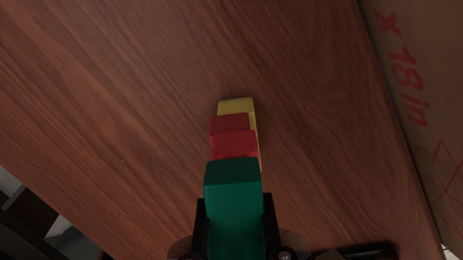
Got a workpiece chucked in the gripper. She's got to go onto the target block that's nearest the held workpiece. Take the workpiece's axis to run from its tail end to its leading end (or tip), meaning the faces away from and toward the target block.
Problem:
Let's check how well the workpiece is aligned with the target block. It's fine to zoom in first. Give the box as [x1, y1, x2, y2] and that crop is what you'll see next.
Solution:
[160, 100, 320, 260]
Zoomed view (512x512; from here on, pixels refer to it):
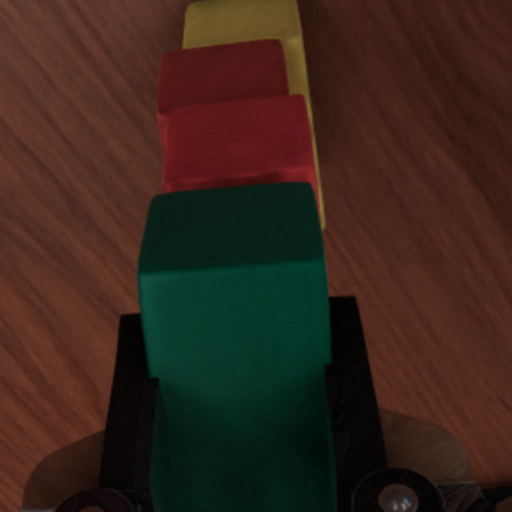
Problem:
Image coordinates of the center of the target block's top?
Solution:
(253, 299)
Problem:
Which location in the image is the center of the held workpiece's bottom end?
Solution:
(245, 328)
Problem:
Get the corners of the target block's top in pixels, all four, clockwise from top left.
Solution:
(157, 184), (318, 168), (337, 399), (198, 410)
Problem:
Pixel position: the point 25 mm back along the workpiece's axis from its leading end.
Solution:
(247, 415)
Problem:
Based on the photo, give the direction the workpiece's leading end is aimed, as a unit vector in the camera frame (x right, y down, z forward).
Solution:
[0.00, -0.34, 0.94]
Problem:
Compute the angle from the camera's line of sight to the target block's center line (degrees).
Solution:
42°
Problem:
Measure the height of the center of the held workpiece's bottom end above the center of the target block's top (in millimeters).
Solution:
10 mm
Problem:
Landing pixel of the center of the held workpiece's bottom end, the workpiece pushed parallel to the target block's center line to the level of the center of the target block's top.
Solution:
(244, 292)
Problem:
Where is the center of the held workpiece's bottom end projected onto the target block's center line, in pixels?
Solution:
(255, 336)
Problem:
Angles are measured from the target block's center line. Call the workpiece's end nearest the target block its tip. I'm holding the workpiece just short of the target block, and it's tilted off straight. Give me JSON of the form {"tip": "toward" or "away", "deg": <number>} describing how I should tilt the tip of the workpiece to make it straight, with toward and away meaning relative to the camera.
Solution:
{"tip": "toward", "deg": 10}
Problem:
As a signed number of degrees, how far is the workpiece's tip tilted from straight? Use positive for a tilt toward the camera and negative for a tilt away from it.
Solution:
-10°
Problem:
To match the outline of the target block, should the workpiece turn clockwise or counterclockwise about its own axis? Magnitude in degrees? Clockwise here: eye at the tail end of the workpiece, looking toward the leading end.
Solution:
counterclockwise, 1°
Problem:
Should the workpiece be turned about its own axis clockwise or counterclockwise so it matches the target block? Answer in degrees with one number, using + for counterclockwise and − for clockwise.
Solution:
1
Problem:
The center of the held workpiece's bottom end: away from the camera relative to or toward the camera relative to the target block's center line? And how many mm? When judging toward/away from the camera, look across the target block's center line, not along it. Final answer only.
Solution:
toward, 2 mm
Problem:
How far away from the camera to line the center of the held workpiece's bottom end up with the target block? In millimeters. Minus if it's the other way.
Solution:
2
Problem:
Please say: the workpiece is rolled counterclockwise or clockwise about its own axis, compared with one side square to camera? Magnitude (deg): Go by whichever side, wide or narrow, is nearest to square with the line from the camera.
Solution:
counterclockwise, 3°
